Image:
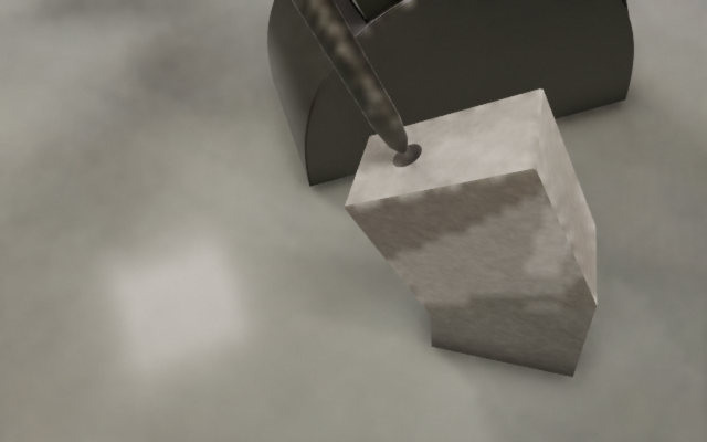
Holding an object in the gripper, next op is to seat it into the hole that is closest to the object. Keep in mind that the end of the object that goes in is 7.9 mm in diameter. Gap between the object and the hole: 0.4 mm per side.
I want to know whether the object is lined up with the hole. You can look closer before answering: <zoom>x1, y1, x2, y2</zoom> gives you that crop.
<zoom>340, 60, 470, 190</zoom>
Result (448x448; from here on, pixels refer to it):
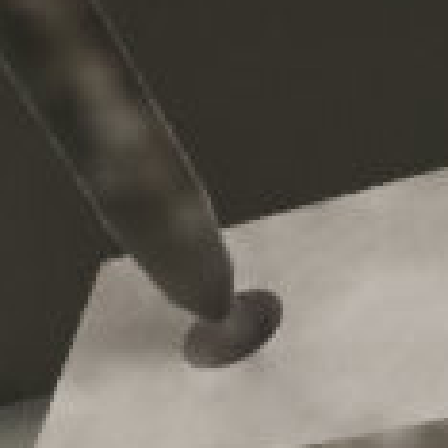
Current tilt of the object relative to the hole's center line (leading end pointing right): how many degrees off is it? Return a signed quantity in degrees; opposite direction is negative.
-1
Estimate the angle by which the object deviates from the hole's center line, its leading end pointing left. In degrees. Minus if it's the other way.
1
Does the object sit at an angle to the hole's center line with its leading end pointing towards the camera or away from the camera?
Towards
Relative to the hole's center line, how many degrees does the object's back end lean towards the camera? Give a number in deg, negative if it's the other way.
-3
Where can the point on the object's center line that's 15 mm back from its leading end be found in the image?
(131, 167)
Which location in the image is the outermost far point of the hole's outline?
(215, 303)
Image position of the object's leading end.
(222, 317)
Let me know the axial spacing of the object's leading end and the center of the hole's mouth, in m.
0.001
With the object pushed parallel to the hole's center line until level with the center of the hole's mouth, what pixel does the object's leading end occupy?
(230, 329)
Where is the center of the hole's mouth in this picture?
(232, 329)
